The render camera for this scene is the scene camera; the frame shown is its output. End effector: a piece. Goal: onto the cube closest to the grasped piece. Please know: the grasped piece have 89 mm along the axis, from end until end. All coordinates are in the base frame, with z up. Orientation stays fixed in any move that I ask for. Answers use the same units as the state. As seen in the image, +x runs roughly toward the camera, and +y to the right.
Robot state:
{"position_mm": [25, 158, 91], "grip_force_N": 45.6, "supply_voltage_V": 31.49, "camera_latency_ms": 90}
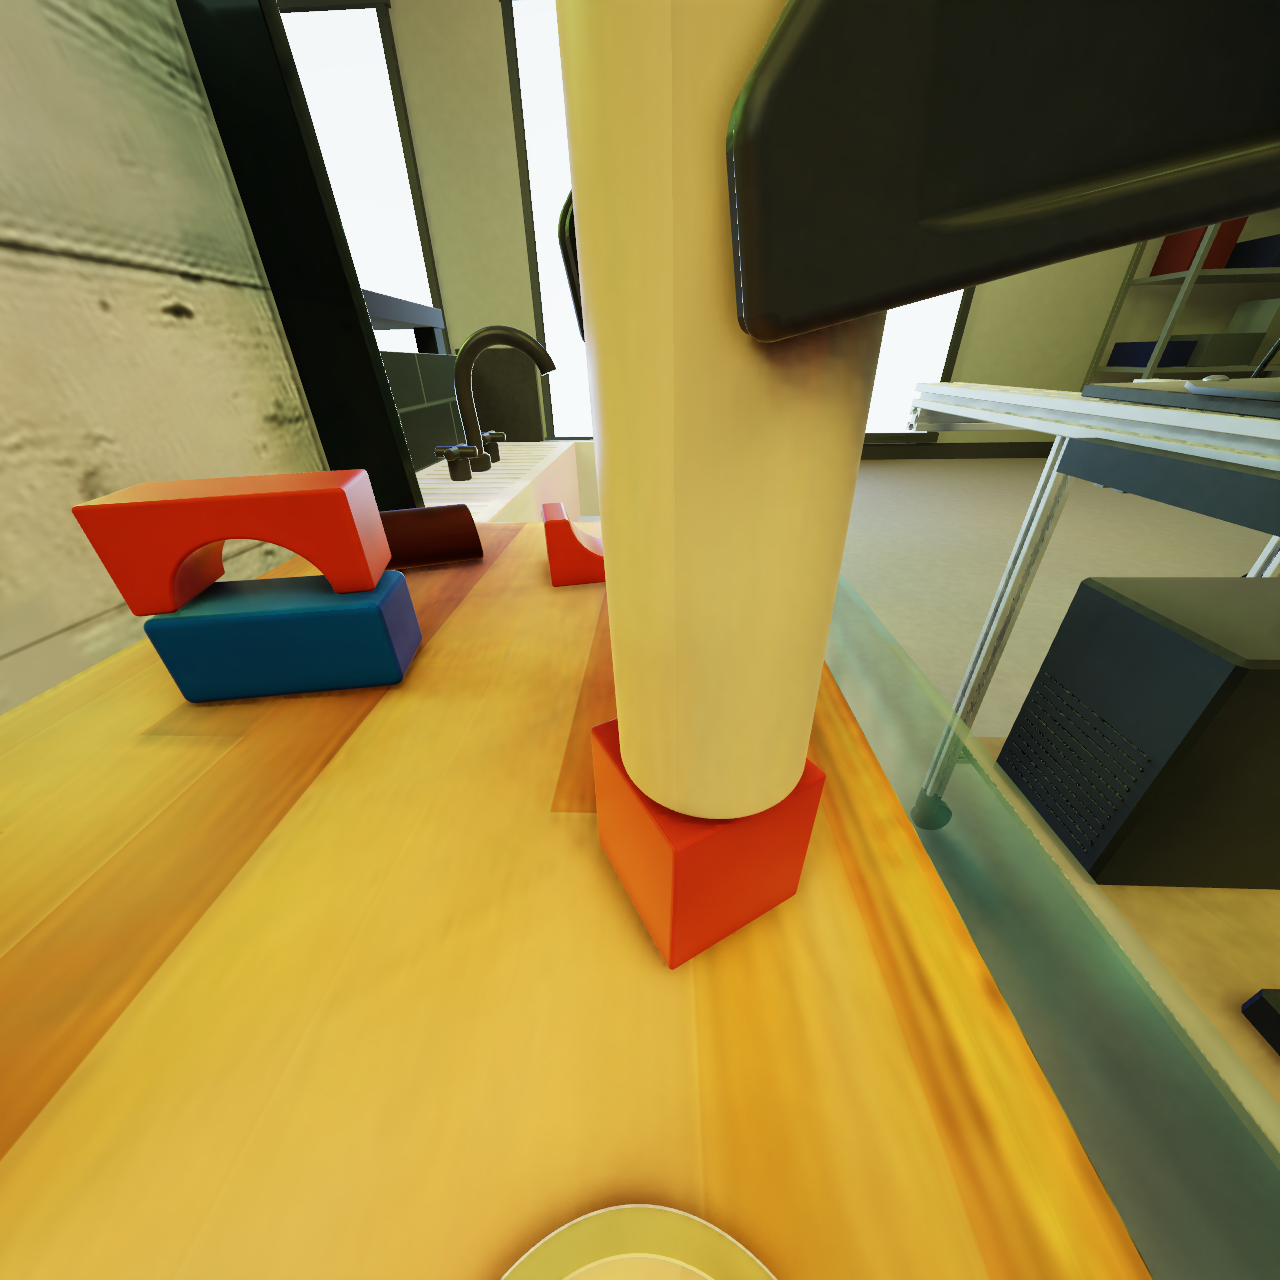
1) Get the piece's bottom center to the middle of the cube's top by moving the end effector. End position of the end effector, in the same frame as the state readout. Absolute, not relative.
[23, 157, 89]
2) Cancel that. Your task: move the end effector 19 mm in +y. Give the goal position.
[25, 177, 91]
